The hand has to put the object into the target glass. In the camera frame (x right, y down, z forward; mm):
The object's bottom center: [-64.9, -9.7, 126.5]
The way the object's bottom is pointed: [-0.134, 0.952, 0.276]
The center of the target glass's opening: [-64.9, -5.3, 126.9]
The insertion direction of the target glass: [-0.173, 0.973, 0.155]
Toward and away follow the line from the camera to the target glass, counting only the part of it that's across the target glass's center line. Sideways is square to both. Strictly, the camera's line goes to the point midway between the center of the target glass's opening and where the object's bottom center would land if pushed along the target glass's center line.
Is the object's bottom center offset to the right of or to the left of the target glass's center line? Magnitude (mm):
1 mm left
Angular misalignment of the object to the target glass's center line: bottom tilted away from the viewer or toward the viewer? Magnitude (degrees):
5° away
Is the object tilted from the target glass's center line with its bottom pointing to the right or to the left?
Right
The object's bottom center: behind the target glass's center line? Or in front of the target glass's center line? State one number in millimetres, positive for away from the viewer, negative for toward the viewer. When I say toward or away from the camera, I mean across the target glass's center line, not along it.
1
